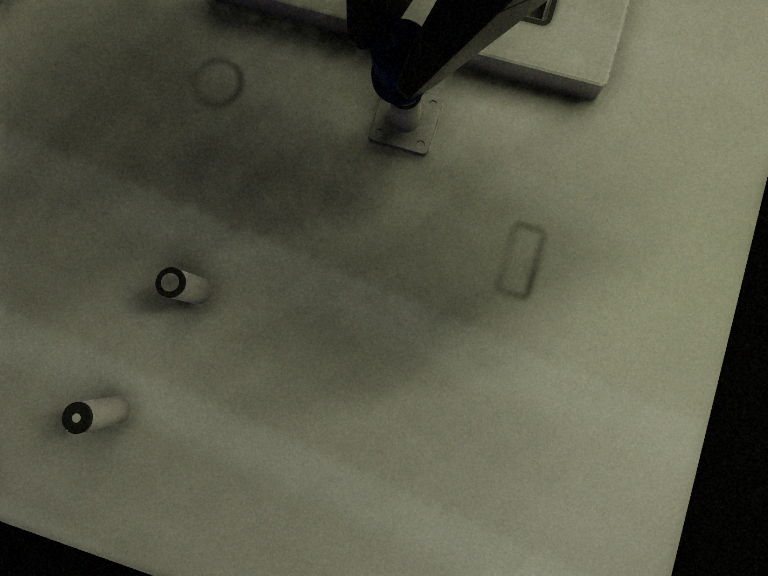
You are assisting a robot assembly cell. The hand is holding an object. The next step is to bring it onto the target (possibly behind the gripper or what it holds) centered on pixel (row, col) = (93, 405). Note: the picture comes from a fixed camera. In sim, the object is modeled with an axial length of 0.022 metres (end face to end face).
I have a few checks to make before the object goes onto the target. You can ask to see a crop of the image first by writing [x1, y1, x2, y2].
[330, 20, 470, 160]
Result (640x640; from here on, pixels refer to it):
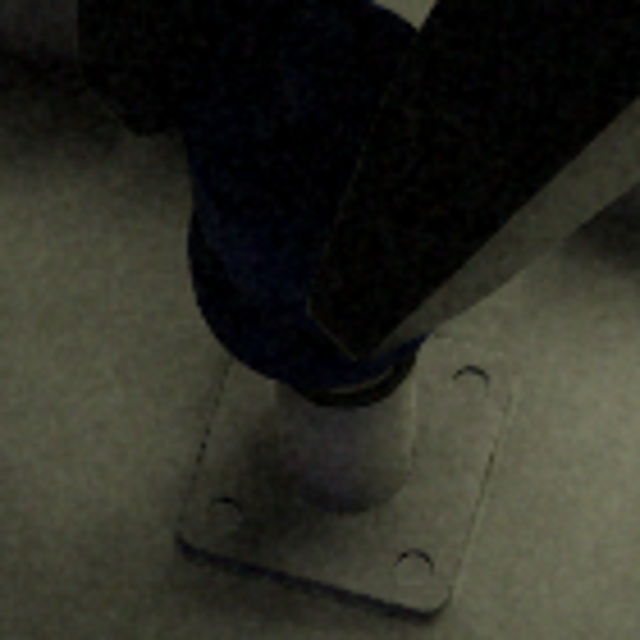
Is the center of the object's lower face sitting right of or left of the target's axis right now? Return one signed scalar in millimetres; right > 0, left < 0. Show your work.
Leading end at [322, 265], target at [345, 333]
Gap along the axis ≈ 5.2 mm
Pushed straight on, it lands at [324, 311]
Its miss has a component of 20.5 px left
Scale that way ≈ 17.75 px/mm
Offset = 20.5 / 17.75 = 1.2 mm
So: -1.2
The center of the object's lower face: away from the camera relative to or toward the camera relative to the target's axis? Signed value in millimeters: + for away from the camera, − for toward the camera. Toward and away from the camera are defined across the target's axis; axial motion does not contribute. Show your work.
Leading end at [322, 265], target at [345, 333]
Gap along the axis ≈ 5.2 mm
Pushed straight on, it lands at [324, 311]
Its miss has a component of 23.2 px away from the camera
Scale that way ≈ 16.86 px/mm
Offset = 23.2 / 16.86 = 1.4 mm
So: 1.4
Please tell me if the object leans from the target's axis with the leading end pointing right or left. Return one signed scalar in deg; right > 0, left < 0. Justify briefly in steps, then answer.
Leading end at [322, 265]
20 mm back along its center line: [318, 55]
If it were straight, that would be at [316, 49]
The difference has a component of 1.9 px right
At about 21.61 px/mm, that's 1.9 / 21.61 = 0.1 mm
Its top leans asin(0.1 / 20) = 0° that way
So: 0
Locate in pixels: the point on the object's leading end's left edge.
[190, 270]
